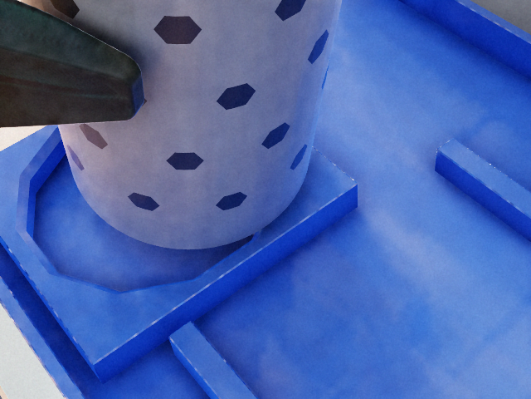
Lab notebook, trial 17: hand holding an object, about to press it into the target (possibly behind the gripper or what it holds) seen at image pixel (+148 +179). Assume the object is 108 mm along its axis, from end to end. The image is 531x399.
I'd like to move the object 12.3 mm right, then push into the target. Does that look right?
No. That move goes the wrong way. Tilt the object's top 5° left and 14° to the far side, pivoting on its leading end. Move the object 12.3 mm left. Then guide it straight in.
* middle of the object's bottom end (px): [190, 140]
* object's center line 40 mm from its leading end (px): [186, 30]
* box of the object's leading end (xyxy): [69, 46, 310, 249]
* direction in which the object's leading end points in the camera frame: [-0.06, 0.48, 0.88]
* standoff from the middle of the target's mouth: 9.1 mm
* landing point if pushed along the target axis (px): [196, 166]
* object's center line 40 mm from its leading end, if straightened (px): [158, 2]
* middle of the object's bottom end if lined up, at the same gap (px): [141, 153]
